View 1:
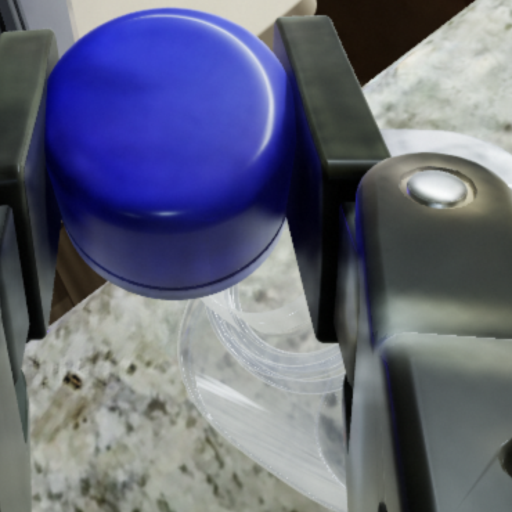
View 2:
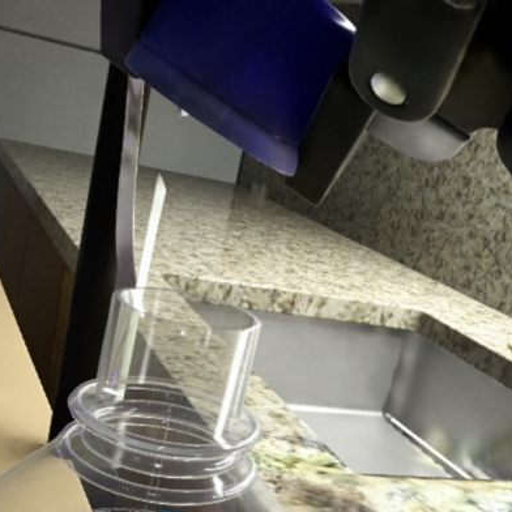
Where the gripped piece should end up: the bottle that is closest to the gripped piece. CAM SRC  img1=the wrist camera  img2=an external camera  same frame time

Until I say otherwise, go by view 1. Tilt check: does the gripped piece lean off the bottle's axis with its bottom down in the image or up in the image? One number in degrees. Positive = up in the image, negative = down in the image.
-0.9
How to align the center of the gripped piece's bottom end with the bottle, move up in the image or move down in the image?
up
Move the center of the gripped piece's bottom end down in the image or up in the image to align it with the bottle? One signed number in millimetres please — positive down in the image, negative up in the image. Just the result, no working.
-2.3
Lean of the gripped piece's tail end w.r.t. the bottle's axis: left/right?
right
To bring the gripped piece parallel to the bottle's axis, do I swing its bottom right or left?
right
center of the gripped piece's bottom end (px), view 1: (172, 190)
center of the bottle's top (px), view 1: (256, 246)
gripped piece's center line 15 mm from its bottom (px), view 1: (166, 135)
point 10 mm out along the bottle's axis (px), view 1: (235, 225)
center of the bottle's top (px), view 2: (187, 308)
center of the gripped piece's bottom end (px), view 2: (210, 120)
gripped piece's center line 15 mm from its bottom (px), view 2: (263, 35)
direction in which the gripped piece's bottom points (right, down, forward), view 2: [-0.56, 0.80, 0.24]
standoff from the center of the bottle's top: 30.6 mm
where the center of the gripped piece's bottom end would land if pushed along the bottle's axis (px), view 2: (174, 308)
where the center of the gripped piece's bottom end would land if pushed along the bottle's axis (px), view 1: (248, 261)
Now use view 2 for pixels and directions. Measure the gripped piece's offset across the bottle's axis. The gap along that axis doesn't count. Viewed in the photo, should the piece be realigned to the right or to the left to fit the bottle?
Right
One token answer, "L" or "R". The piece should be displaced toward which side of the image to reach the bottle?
R
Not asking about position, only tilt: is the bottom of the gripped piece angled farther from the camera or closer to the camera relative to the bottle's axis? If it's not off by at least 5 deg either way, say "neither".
neither
